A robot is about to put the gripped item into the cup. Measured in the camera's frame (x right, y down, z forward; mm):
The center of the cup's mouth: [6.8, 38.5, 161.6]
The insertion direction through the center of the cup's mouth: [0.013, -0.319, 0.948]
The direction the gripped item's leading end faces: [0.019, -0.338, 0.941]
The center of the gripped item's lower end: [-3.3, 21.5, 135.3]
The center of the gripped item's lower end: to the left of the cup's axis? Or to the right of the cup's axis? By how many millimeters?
left, 9.9 mm
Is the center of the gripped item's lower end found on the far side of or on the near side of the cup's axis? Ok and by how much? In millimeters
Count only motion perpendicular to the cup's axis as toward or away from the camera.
near side, 24.5 mm
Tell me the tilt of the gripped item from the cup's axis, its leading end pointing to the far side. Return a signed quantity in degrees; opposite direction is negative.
-1
